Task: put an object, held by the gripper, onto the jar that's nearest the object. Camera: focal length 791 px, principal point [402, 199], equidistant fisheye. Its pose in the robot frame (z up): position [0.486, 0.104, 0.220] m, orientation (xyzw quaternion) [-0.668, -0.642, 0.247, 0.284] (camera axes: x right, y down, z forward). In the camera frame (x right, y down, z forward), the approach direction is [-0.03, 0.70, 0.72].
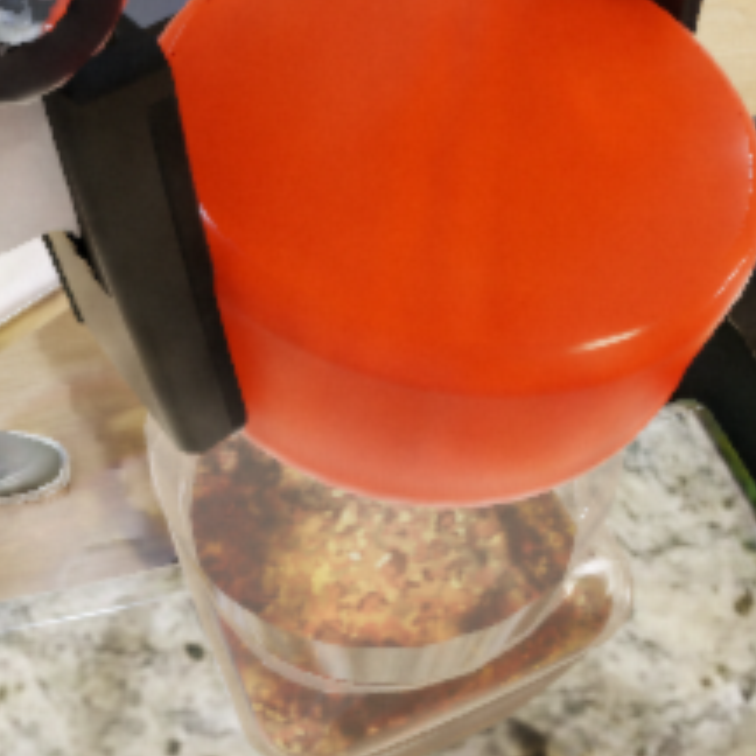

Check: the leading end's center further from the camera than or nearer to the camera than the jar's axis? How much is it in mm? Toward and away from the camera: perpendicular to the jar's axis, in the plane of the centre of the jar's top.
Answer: 13.5 mm further

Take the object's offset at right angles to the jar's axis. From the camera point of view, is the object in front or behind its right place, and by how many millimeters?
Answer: Behind, 13.5 mm

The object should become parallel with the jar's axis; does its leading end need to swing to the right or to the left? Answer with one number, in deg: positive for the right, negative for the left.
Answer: 5

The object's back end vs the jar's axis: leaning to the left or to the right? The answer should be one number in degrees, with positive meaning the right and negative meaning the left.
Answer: 5

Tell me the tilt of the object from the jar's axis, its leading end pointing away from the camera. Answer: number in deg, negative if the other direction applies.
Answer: 3

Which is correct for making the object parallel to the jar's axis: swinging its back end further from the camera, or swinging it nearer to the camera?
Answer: Further

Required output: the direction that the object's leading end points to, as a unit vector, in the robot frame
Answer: [-0.05, -0.08, -1.00]

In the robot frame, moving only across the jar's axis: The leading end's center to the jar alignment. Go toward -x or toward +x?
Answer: +x

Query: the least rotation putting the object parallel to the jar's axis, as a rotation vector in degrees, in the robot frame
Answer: [5, -3, 0]

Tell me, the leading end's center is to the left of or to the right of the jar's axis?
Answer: Right

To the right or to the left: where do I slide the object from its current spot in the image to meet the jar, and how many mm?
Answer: To the left, 3.8 mm
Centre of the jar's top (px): [385, 408]
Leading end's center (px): [433, 243]
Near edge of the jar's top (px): [363, 649]
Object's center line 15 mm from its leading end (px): [458, 140]
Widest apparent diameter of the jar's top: 480 px
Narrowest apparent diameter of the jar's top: 419 px
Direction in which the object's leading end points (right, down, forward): [-0.12, 0.66, 0.75]
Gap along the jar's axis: 11.3 mm
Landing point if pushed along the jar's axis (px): [427, 307]
